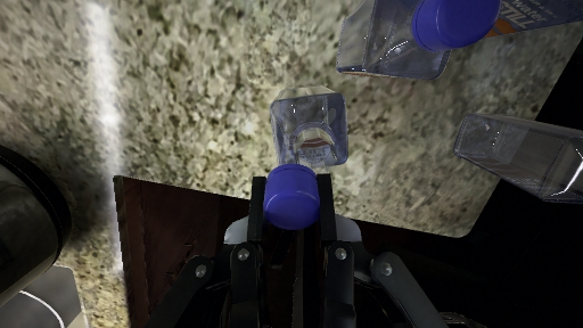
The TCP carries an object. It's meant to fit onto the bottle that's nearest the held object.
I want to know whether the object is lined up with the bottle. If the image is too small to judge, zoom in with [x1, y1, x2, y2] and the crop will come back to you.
[250, 120, 390, 260]
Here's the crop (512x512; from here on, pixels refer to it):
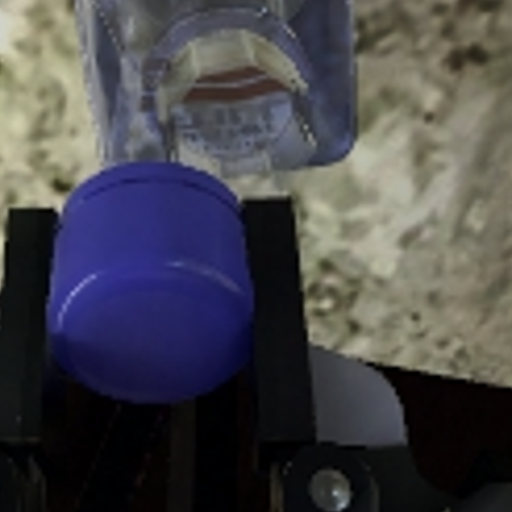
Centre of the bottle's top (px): x=238, y=135
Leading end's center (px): x=152, y=237
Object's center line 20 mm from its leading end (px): x=152, y=331
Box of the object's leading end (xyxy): [56, 160, 249, 304]
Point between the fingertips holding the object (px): x=153, y=225
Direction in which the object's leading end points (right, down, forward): [0.00, -0.60, 0.80]
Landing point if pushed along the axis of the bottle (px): x=153, y=224
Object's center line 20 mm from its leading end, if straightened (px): x=151, y=301
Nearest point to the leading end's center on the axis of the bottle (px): x=240, y=145
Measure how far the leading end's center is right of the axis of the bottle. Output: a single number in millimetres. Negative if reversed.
-15
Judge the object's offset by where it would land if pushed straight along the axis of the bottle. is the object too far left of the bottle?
yes
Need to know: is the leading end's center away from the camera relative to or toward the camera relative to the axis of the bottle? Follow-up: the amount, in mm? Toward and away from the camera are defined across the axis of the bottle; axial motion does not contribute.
Away, 15 mm
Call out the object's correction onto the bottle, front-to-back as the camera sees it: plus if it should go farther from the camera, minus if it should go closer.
-15 mm
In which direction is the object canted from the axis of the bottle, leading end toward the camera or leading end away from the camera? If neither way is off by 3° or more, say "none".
Toward
